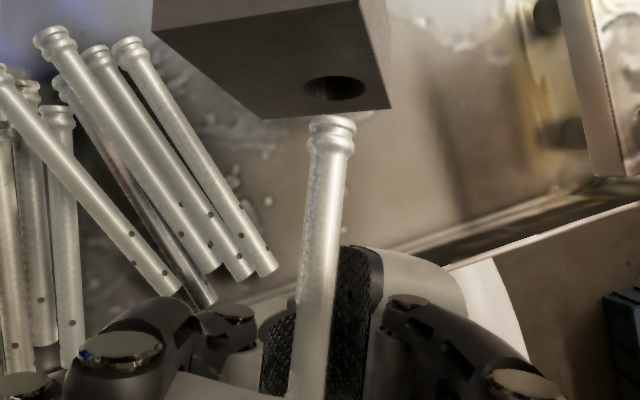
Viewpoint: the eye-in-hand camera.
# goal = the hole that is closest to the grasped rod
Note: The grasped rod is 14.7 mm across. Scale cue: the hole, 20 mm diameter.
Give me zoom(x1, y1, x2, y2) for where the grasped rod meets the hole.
zoom(190, 20, 510, 340)
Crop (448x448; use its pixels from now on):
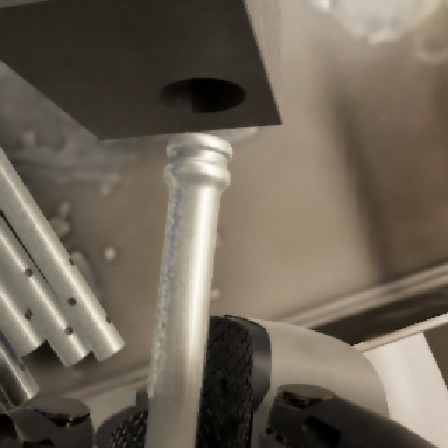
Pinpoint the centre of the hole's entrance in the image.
(202, 96)
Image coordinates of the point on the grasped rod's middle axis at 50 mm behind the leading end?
(176, 369)
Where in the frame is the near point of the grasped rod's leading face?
(200, 132)
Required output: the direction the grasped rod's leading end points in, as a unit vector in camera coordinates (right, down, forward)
[0.11, -0.98, 0.15]
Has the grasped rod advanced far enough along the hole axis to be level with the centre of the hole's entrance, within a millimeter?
No
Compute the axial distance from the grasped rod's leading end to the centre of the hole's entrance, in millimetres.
11.3 mm
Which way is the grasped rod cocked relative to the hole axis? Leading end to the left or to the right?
Right
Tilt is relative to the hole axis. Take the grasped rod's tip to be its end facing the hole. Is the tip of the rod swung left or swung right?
It's swung right.
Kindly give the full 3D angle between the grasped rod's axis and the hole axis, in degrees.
5.8°
